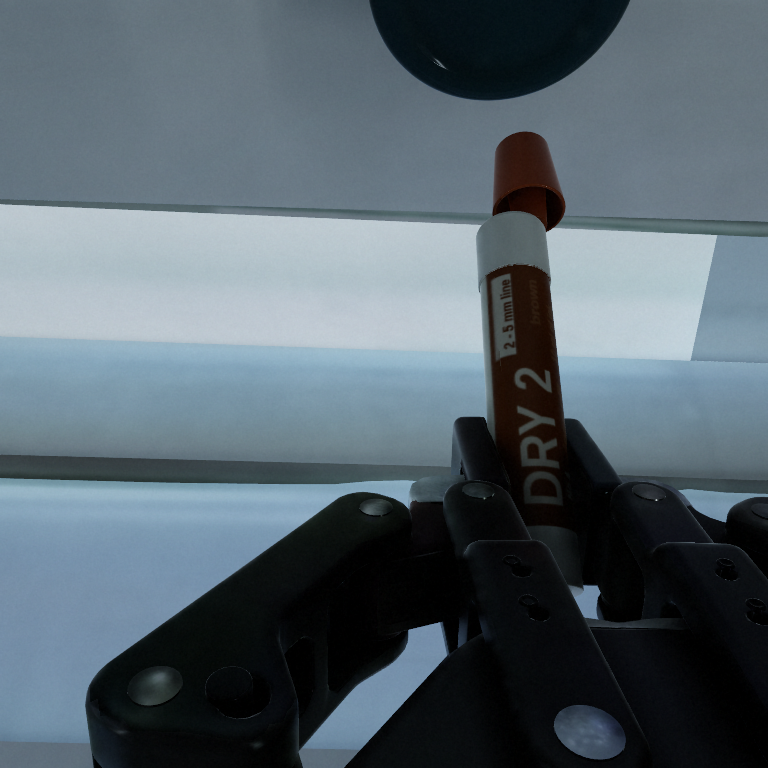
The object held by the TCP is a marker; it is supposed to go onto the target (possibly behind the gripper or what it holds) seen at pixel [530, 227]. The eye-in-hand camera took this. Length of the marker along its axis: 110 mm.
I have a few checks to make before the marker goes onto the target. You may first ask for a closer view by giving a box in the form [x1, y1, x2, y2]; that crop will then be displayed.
[400, 180, 580, 360]
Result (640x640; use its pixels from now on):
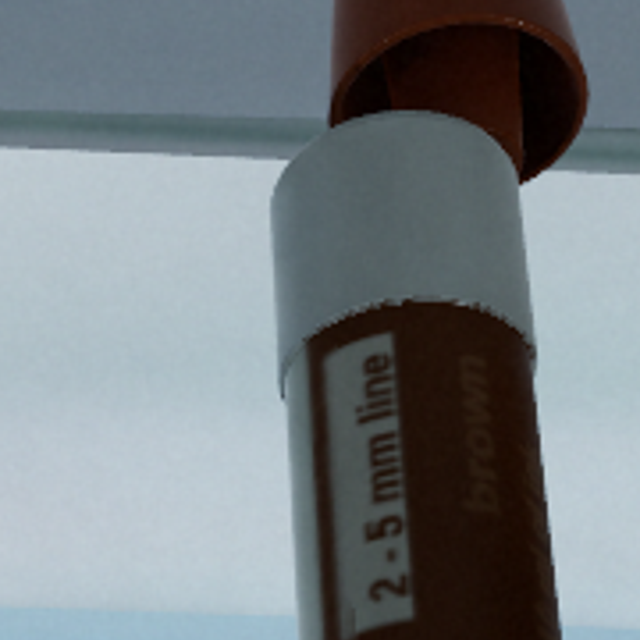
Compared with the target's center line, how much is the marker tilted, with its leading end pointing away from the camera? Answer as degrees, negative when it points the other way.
-4
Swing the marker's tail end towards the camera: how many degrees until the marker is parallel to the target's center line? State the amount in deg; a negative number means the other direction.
4
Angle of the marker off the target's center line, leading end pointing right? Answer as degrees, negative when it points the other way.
1
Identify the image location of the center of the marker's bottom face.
(392, 189)
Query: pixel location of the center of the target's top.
(464, 169)
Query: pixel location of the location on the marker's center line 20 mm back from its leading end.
(412, 416)
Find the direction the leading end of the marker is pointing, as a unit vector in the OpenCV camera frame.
[0.02, -0.88, 0.48]
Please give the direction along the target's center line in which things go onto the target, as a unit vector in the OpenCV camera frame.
[0.02, -0.85, 0.53]
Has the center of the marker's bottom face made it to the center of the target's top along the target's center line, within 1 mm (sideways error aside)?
yes
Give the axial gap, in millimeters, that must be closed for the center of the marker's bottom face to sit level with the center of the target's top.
1 mm
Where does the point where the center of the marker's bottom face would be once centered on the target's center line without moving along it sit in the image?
(466, 179)
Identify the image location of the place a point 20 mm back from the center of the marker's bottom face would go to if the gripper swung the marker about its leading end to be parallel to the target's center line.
(415, 404)
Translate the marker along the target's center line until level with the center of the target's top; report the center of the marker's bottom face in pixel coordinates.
(391, 179)
